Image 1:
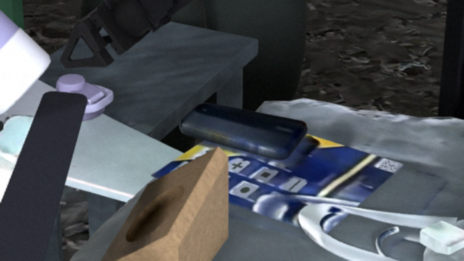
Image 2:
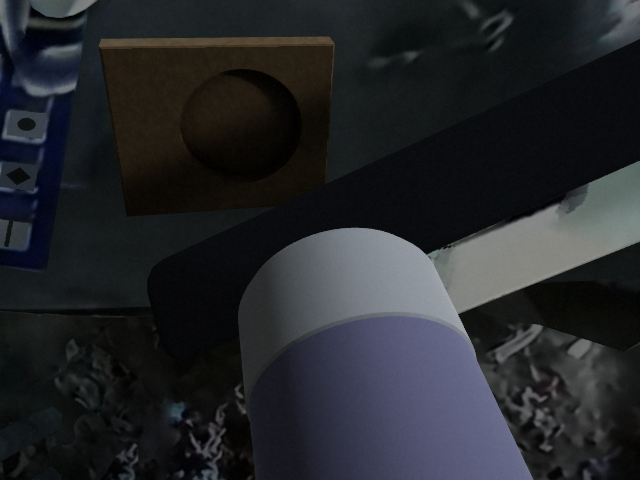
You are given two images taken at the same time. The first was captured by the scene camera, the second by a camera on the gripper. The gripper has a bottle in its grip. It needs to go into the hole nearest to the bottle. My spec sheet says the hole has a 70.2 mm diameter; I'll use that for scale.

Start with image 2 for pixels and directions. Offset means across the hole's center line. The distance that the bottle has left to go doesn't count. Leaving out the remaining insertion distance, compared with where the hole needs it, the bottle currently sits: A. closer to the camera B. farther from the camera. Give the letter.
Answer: A

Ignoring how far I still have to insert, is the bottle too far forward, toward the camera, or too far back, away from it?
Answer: It's too far forward.

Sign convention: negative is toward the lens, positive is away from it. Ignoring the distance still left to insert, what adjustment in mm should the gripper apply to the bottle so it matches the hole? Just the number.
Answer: 5.2

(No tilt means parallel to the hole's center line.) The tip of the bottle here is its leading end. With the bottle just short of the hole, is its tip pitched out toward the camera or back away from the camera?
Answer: Out toward the camera

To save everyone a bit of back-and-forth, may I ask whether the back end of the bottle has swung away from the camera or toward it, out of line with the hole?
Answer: Away

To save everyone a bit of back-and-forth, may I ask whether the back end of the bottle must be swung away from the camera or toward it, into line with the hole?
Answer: Toward

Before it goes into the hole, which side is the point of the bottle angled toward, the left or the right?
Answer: It's angled toward the right.

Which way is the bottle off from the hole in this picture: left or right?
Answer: right

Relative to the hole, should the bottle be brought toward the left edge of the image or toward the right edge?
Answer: It should be brought toward the left edge.
